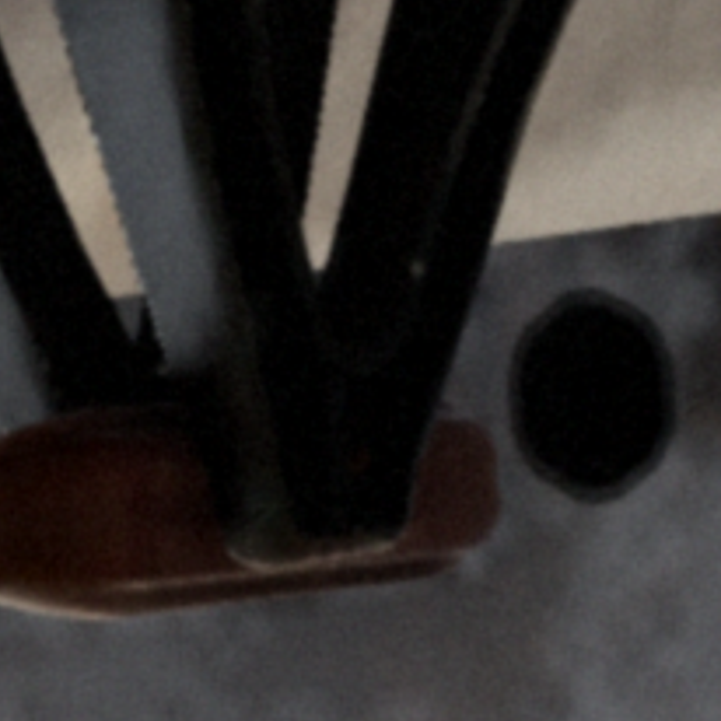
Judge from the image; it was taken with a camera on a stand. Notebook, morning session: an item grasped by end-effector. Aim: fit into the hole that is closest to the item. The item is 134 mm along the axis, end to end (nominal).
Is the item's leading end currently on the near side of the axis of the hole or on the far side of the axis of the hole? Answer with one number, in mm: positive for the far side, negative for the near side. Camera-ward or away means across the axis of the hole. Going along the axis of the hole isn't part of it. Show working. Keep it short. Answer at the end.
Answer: Leading end at [447, 482], hole at [590, 395]
Gap along the axis ≈ 14.2 mm
Pushed straight in, it lands at [560, 472]
Its miss has a component of 35.4 px to the far side
Scale that way ≈ 9.71 px/mm
Offset = 35.4 / 9.71 = 3.6 mm
Answer: 3.6
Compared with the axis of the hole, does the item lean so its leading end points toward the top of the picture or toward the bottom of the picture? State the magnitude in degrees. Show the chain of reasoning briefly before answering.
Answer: Leading end at [447, 482]
30 mm back along its center line: [163, 507]
If it were straight, that would be at [158, 508]
The difference has a component of 0.5 px toward the top of the picture
At about 14.75 px/mm, that's 0.5 / 14.75 = 0.0 mm
Its back end leans asin(0.0 / 30) = 0° that way
Answer: 0°
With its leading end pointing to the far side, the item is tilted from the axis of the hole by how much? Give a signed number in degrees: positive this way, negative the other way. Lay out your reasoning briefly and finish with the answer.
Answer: If it were straight, the item would be seen about 41° from end-on
It's seen about 40° from end-on
Its back end leans 41 - 40 = 1° to the near side, so its leading end points to the far side
Answer: 1
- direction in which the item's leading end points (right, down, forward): [0.51, -0.04, 0.86]
